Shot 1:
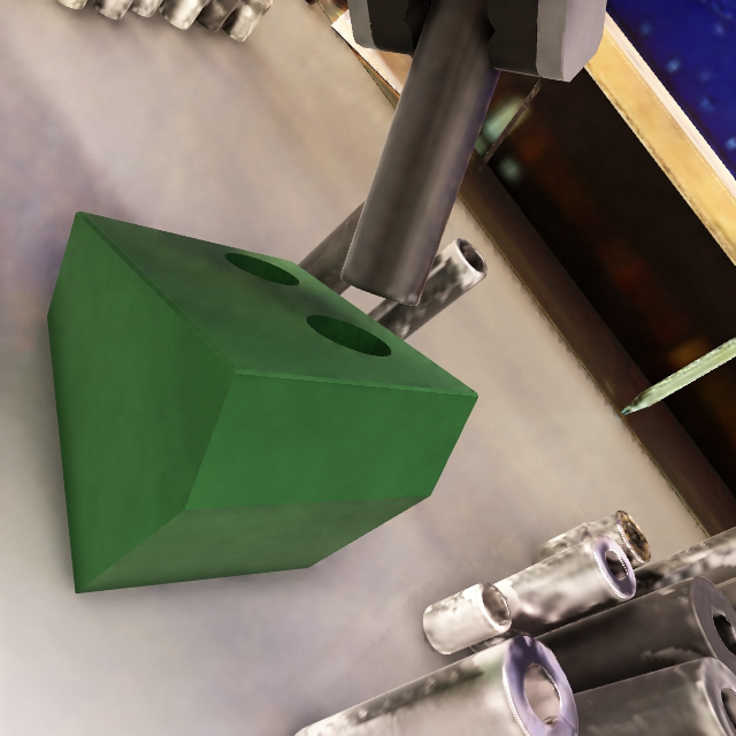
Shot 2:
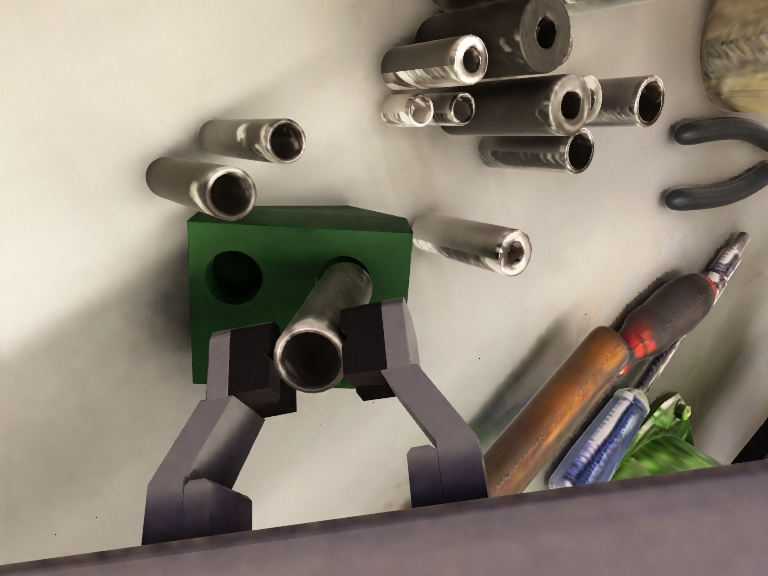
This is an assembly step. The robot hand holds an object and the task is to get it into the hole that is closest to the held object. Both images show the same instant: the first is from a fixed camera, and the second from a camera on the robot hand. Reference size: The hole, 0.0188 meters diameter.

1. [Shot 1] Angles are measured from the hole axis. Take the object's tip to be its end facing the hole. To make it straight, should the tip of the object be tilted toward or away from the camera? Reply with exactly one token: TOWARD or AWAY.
AWAY
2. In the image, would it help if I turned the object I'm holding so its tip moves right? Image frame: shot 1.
No
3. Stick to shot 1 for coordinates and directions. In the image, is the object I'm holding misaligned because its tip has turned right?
Yes
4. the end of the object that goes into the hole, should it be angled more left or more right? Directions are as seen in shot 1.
left
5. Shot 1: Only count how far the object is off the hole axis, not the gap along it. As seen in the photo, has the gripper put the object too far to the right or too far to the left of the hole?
It has put it too far to the right.
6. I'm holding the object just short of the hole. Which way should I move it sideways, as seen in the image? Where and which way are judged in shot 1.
Left.
